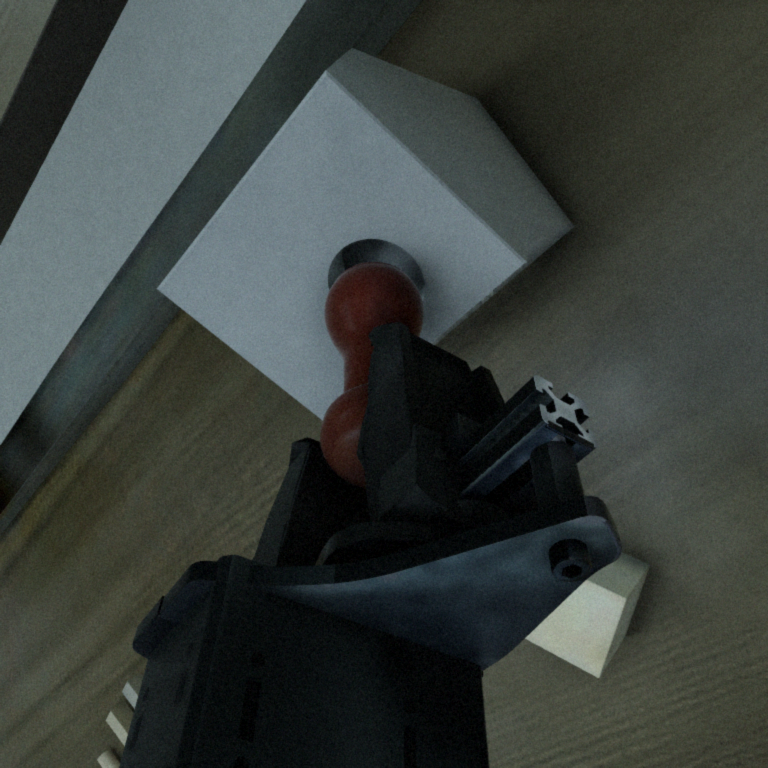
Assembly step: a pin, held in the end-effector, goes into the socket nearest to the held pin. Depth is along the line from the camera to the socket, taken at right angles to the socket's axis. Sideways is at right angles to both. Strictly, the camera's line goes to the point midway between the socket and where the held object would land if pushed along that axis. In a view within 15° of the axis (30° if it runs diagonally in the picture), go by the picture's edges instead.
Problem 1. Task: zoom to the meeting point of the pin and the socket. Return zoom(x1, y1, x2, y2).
zoom(290, 170, 490, 370)
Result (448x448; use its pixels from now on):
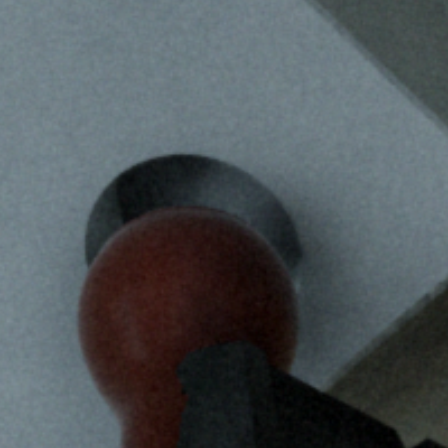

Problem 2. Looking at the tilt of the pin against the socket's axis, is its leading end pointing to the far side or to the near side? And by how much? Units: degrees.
Near side, 8 degrees

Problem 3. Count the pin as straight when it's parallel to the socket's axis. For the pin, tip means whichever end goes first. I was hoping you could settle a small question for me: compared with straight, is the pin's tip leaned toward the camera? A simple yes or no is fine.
Yes

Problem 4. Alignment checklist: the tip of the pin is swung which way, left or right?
left

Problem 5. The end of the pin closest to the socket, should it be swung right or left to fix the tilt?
It should be swung right.

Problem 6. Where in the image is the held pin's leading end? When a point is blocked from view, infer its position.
(184, 275)

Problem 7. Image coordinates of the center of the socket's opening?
(192, 258)

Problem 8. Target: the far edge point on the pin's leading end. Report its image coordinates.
(152, 341)

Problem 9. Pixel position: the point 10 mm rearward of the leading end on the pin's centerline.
(189, 334)

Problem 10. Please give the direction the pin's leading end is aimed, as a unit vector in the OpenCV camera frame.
[-0.06, -0.75, 0.66]

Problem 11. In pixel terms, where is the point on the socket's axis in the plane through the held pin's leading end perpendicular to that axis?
(185, 274)

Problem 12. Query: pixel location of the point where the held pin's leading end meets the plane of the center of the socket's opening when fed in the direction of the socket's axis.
(191, 259)
